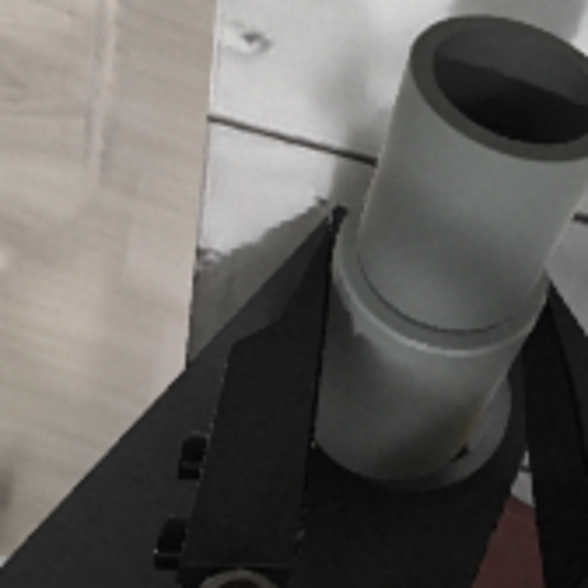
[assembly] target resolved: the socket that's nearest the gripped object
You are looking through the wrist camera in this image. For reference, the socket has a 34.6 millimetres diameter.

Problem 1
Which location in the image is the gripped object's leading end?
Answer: [391, 388]
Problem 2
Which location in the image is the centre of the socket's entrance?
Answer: [409, 384]
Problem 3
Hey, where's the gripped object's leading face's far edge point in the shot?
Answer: [416, 316]
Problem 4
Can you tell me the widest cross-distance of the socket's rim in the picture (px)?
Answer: 175 px
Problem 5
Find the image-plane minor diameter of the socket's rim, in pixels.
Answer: 158 px
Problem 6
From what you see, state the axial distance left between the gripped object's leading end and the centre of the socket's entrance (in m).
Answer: 0.0054 m
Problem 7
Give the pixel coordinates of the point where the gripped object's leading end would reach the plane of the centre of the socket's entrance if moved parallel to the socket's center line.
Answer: [386, 404]
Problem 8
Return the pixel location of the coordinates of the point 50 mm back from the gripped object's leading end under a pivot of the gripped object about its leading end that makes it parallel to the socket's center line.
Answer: [451, 205]
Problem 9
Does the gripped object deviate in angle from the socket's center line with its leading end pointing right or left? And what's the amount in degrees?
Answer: left, 2°
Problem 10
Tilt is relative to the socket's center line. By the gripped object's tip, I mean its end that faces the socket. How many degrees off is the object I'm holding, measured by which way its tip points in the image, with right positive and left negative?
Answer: -2°
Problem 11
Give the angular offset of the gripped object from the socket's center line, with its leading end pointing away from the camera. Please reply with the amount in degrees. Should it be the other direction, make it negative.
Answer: 2
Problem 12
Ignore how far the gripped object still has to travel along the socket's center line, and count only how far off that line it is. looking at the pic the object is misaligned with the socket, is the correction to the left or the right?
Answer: to the right
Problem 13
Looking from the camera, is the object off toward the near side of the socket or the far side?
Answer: Near side
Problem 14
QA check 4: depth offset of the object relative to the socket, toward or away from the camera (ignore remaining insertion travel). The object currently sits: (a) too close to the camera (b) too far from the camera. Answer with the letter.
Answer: a
